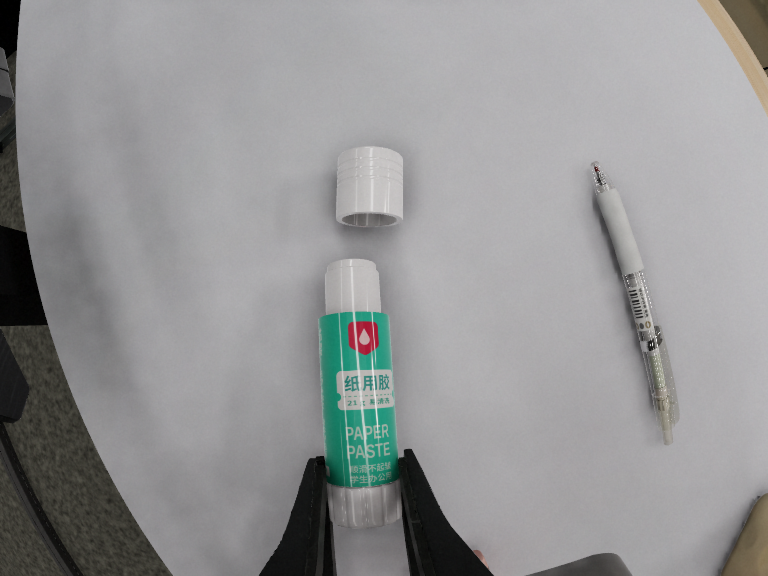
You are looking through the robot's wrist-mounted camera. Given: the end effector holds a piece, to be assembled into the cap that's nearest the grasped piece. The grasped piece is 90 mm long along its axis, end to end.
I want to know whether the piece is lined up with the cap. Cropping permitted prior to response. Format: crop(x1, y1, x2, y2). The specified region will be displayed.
crop(180, 150, 490, 460)
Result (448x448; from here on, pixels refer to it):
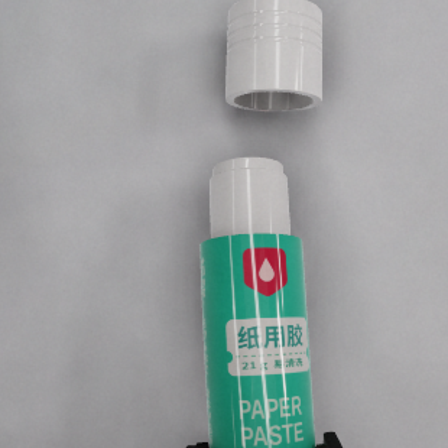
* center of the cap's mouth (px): [273, 101]
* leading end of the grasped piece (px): [247, 168]
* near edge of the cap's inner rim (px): [274, 91]
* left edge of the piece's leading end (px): [212, 169]
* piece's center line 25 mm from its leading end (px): [252, 267]
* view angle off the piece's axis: 72°
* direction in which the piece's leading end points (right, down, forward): [-0.06, -0.96, 0.26]
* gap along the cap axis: 18.1 mm
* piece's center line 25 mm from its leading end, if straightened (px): [246, 268]
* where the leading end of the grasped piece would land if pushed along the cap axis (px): [249, 98]
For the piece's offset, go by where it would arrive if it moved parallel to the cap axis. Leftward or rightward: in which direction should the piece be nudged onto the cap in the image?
Rightward
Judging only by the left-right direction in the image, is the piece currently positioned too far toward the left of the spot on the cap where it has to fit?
Yes
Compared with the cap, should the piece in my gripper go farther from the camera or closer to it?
It should go farther from the camera.
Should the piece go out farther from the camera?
Yes
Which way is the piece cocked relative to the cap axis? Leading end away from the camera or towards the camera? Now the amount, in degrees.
11° away
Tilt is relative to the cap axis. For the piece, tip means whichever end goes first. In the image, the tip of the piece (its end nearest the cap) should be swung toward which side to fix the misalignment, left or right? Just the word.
right
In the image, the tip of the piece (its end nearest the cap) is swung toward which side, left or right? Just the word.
left
